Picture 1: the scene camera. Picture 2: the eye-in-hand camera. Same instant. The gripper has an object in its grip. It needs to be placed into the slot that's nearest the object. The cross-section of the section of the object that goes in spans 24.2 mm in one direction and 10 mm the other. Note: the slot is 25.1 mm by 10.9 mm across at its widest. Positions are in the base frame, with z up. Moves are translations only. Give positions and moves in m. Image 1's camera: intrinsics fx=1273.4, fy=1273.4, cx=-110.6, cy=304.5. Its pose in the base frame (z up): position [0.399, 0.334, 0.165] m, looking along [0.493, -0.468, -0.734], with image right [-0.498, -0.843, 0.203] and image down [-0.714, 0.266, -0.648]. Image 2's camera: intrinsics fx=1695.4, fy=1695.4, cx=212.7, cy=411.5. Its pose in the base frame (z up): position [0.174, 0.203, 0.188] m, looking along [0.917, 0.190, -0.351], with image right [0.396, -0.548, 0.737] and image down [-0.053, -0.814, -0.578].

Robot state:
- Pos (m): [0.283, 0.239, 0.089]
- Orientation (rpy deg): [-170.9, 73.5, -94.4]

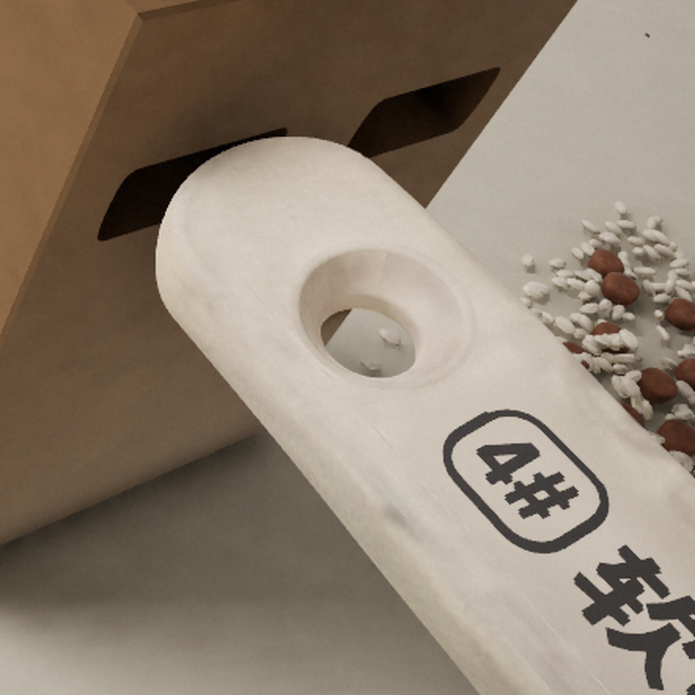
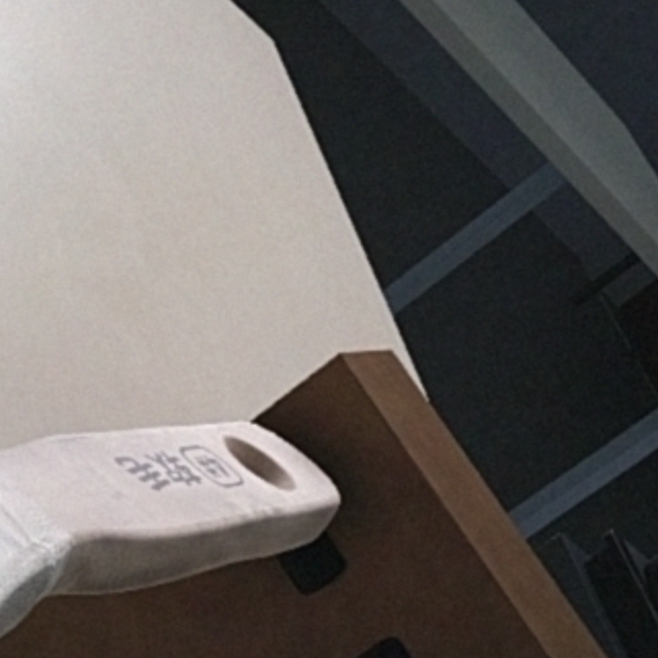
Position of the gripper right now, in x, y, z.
[0.283, 0.239, 0.089]
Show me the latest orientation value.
[-170.9, 73.5, -94.4]
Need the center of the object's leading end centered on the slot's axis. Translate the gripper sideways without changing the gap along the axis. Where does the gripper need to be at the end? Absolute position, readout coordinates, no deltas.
[0.283, 0.233, 0.081]
